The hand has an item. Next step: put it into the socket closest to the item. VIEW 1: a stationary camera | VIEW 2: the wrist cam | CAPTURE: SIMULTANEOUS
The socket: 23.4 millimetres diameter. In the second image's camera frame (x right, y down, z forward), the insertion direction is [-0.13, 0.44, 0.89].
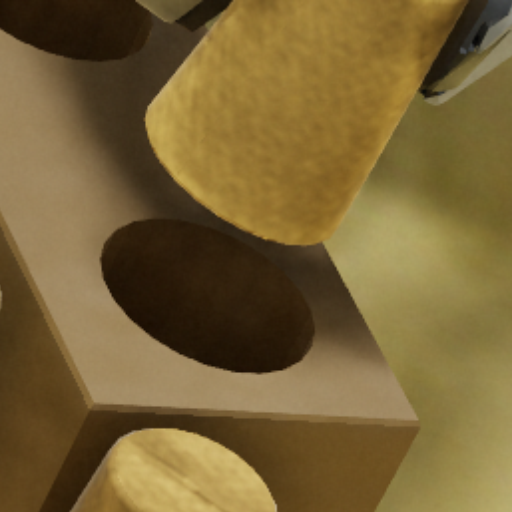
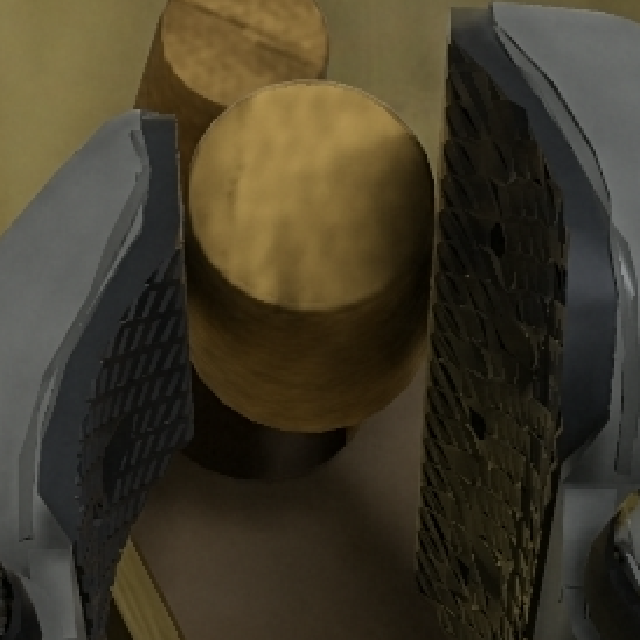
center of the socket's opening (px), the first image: x=208, y=295
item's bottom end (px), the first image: x=239, y=174
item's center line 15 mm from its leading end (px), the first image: x=316, y=60
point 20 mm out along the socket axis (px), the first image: x=283, y=146
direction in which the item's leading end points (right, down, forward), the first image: [-0.51, 0.72, 0.46]
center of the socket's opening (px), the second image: x=256, y=360
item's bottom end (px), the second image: x=307, y=307
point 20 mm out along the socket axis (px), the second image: x=283, y=280
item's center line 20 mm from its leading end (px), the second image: x=308, y=236
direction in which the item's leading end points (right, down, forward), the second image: [0.01, 0.35, 0.94]
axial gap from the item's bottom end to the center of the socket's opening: 0.0148 m
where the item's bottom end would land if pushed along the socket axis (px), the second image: x=284, y=363
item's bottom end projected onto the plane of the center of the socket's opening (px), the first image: x=183, y=284
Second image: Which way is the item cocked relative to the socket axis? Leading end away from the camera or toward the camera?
away
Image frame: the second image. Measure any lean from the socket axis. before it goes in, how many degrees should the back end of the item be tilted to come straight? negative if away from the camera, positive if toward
-8°
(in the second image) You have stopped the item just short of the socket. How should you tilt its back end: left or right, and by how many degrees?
Right, 5°
